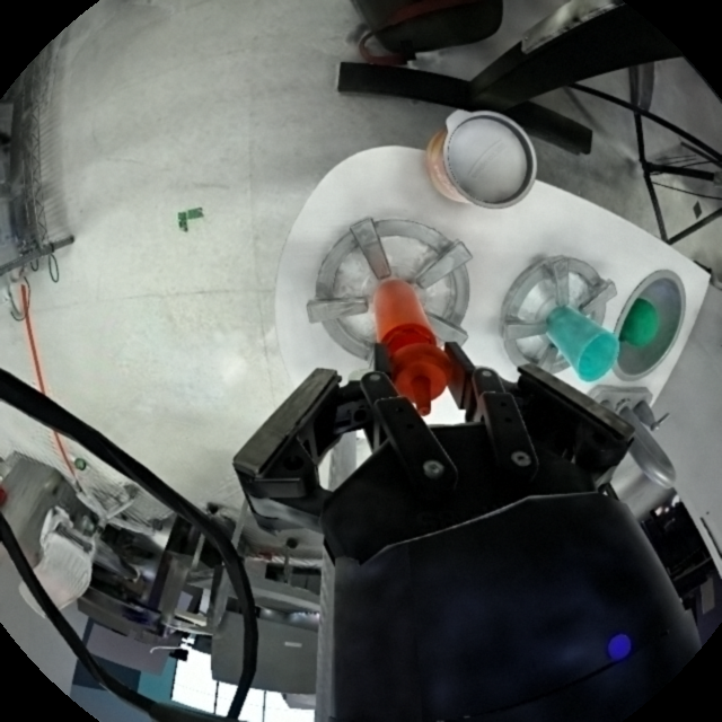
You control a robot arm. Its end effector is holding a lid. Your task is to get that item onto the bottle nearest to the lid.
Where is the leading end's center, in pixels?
(418, 369)
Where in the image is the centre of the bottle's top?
(408, 353)
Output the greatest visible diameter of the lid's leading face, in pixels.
66 px
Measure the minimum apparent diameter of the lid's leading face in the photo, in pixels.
52 px
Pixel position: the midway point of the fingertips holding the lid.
(414, 357)
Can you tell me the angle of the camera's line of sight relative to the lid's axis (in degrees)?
39°
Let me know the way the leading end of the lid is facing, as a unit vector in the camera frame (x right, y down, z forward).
[0.01, -0.59, 0.81]
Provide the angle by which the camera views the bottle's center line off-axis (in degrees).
32°
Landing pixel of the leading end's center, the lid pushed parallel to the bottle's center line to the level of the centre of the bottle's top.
(412, 352)
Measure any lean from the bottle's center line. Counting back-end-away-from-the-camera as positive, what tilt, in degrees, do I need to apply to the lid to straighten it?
-3 degrees
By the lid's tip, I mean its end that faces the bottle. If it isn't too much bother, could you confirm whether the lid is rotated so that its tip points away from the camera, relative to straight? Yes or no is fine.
No
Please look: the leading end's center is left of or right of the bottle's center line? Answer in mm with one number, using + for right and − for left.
2.2
